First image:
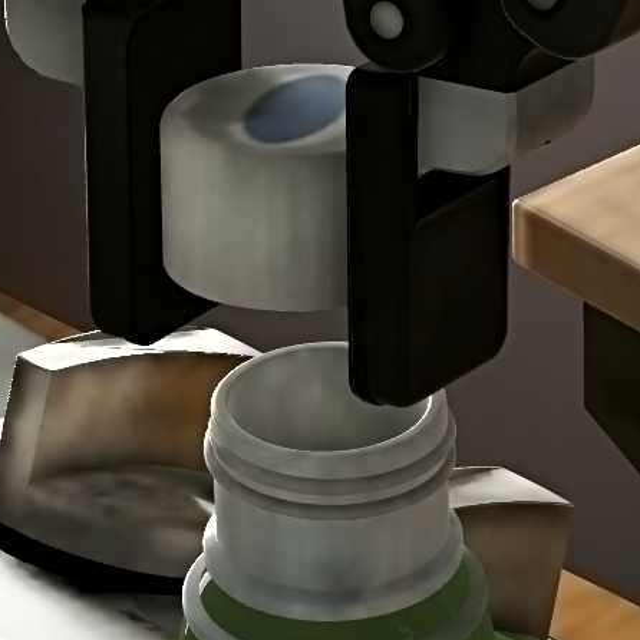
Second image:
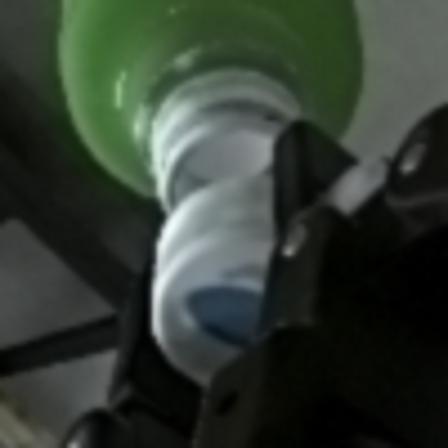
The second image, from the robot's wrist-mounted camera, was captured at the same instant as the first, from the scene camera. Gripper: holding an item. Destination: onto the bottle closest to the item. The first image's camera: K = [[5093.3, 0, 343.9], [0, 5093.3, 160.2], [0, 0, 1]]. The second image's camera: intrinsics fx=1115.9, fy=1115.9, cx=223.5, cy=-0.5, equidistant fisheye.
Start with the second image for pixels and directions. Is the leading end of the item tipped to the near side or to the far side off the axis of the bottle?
far side

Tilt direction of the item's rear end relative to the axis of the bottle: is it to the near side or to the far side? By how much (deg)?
near side, 2°

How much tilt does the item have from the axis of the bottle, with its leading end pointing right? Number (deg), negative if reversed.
6

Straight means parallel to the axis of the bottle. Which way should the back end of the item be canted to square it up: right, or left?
It should be canted right.

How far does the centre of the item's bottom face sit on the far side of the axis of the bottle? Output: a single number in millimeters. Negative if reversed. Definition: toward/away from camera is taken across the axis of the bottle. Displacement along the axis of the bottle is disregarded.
2

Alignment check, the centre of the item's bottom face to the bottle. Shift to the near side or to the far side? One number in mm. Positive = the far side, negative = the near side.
-2
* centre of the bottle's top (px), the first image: (328, 397)
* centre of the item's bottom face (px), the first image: (303, 256)
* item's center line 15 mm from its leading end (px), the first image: (298, 126)
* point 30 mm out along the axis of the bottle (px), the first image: (322, 154)
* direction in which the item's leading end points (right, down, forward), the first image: [0.03, 0.93, 0.37]
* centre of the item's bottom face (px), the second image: (253, 259)
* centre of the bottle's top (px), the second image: (239, 191)
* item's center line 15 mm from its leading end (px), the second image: (254, 314)
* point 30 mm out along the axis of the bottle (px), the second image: (261, 289)
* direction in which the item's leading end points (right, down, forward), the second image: [0.02, -0.32, 0.95]
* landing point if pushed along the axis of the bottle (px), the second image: (241, 204)
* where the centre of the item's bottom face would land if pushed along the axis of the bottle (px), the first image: (306, 400)

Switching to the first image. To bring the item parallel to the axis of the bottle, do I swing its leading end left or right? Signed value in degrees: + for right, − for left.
0
